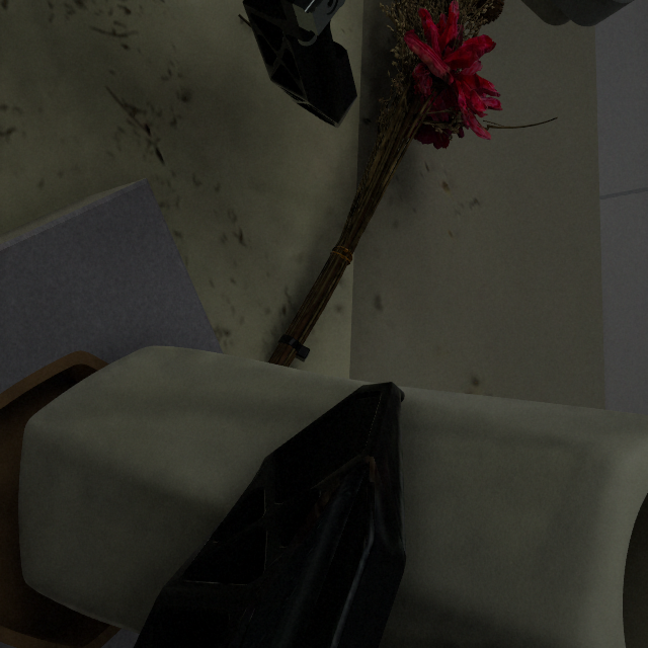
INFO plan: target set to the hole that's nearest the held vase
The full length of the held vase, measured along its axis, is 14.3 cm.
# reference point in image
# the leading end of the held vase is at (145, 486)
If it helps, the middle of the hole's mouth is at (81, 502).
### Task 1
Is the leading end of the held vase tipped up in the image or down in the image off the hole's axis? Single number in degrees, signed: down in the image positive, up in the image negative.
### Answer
-3
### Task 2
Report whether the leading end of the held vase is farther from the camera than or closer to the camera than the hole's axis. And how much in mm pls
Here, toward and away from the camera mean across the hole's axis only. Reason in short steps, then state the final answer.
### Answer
Leading end at (145, 486), hole at (81, 502)
Gap along the axis ≈ 19.3 mm
Pushed straight in, it lands at (102, 482)
Its miss has a component of 17.2 px farther from the camera
Scale that way ≈ 3.02 px/mm
Offset = 17.2 / 3.02 = 5.7 mm
So: farther, 5.7 mm
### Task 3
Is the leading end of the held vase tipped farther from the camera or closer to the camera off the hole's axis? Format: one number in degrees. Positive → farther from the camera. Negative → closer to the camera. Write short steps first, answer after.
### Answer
If it were straight, the held vase would be seen about 39° from end-on
It's seen about 29° from end-on
Its tail end leans 39 - 29 = 10° closer to the camera, so its leading end points farther from the camera
So: +10
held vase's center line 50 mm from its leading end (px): (255, 507)
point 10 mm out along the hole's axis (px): (103, 505)
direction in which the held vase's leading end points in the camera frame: [-0.66, 0.07, 0.75]
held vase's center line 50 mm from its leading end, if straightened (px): (285, 497)
